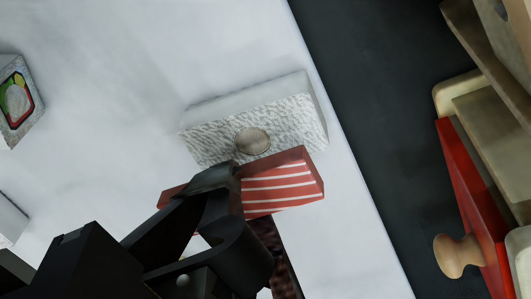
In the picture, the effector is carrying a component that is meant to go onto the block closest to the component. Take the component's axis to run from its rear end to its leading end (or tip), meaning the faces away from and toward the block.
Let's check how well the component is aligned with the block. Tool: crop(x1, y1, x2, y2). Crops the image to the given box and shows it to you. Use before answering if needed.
crop(100, 10, 380, 290)
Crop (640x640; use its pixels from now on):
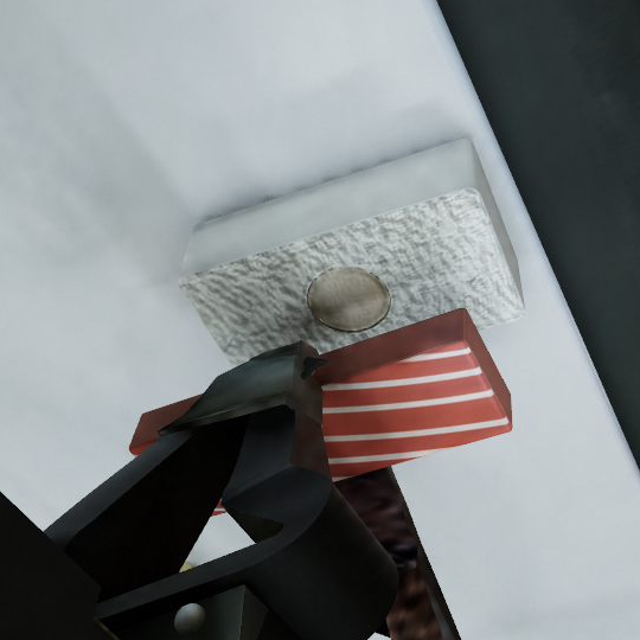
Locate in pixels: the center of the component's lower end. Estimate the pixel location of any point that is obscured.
x=320, y=404
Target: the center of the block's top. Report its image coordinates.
x=352, y=299
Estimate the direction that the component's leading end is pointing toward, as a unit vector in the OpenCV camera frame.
[0.06, -0.62, 0.78]
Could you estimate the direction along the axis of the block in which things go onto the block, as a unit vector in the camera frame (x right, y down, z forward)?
[0.04, -0.63, 0.77]
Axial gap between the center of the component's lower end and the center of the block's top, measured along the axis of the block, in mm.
26.7 mm
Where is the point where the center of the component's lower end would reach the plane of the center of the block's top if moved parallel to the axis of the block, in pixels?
x=330, y=322
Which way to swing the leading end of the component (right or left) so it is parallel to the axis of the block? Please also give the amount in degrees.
Left, 1°
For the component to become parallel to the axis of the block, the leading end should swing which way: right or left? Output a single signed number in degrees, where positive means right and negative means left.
-1
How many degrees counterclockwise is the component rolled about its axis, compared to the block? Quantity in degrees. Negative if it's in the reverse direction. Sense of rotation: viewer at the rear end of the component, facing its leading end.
4
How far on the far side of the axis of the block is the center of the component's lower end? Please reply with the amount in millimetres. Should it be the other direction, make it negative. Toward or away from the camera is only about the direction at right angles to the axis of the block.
7.4
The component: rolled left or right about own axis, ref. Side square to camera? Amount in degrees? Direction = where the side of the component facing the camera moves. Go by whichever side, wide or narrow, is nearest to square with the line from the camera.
Left, 35°
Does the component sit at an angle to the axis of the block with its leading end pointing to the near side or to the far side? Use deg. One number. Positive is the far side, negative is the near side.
1
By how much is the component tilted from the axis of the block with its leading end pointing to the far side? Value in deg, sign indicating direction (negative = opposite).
1
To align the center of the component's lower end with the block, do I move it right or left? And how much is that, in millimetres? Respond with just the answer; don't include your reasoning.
Right, 4.2 mm
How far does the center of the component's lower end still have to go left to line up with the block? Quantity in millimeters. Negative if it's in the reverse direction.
-4.2
